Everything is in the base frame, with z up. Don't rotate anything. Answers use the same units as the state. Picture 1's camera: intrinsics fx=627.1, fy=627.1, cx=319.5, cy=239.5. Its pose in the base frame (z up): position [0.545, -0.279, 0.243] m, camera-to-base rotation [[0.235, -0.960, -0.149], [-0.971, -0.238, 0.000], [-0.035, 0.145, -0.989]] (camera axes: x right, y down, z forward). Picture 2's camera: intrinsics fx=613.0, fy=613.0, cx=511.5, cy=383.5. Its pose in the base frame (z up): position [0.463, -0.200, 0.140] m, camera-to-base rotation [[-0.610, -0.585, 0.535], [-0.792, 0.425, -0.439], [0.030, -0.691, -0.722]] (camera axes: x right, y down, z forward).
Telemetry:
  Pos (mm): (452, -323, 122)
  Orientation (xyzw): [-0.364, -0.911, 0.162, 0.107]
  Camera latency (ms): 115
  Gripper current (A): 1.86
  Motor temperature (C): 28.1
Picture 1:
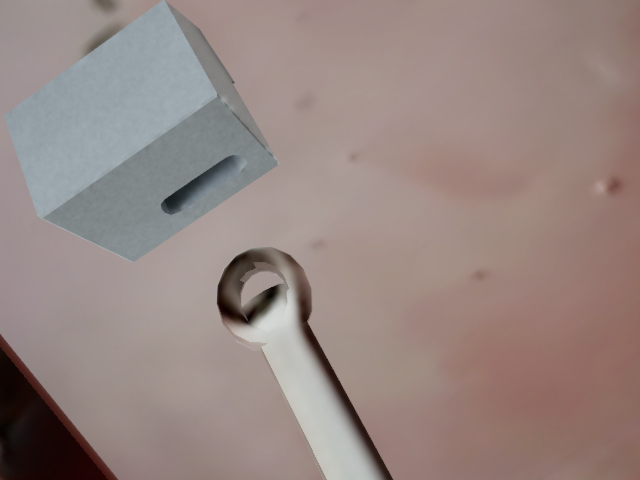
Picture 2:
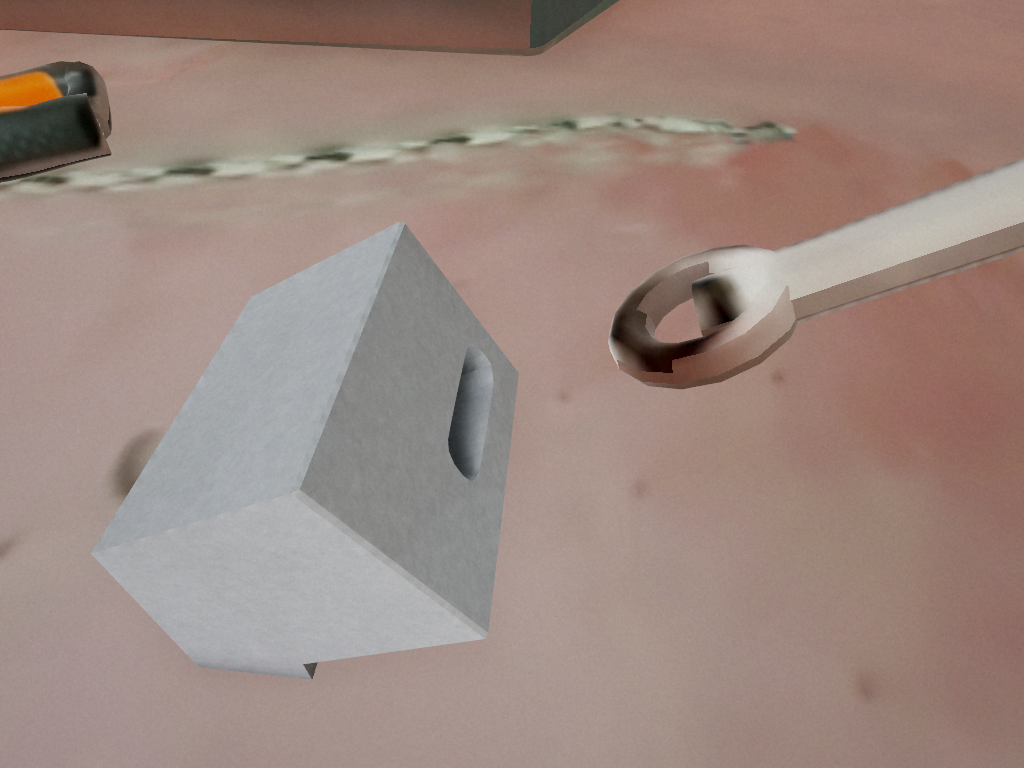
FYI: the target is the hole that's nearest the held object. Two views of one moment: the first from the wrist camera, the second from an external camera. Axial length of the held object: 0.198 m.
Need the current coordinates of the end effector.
(452, -323, 122)

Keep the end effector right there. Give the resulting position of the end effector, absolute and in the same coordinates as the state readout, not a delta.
(452, -323, 122)
